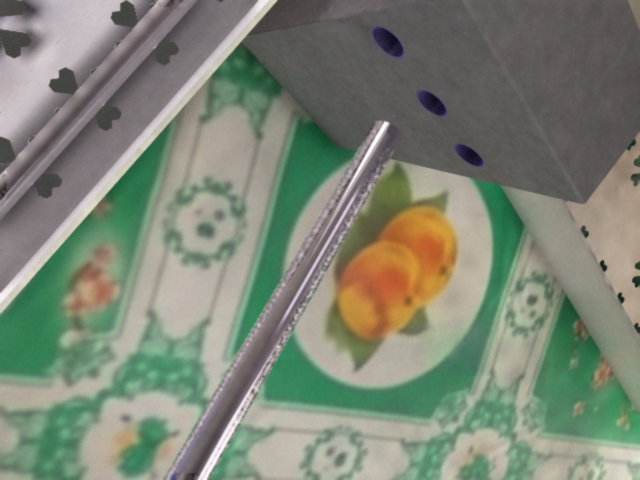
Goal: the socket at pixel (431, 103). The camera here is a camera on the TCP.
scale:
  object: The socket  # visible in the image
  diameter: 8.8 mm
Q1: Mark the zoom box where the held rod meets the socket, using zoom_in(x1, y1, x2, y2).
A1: zoom_in(270, 0, 500, 230)
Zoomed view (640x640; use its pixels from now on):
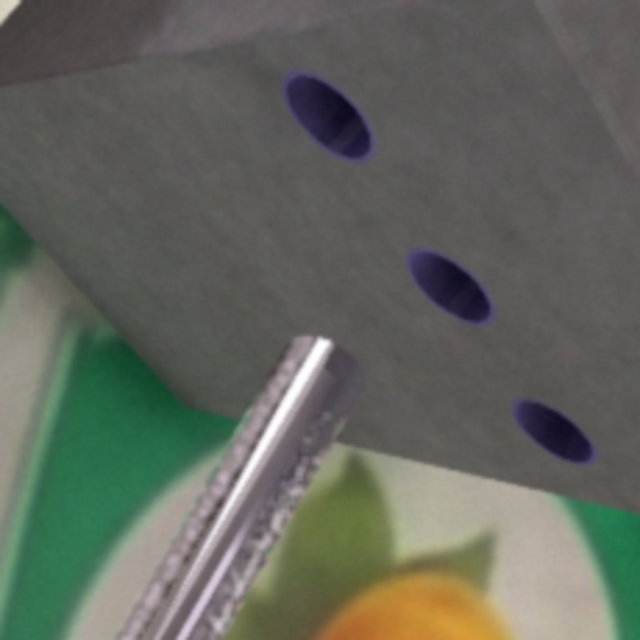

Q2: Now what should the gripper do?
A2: Swing the held rod's tail end 8° left and 13° away from the camera, pivoting on its leading end. Shift the held rod 4 mm right and 9 mm away from the camera. Then guide it straight in.
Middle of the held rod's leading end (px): (325, 367)
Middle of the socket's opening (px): (449, 287)
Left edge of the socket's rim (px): (412, 256)
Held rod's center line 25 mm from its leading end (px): (186, 607)
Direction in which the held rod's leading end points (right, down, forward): [0.48, -0.82, 0.31]
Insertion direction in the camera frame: [0.63, -0.77, 0.10]
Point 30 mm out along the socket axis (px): (246, 537)
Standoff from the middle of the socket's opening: 16 mm
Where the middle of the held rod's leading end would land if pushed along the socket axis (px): (444, 222)
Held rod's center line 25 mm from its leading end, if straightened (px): (138, 594)
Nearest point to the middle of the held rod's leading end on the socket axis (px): (339, 423)
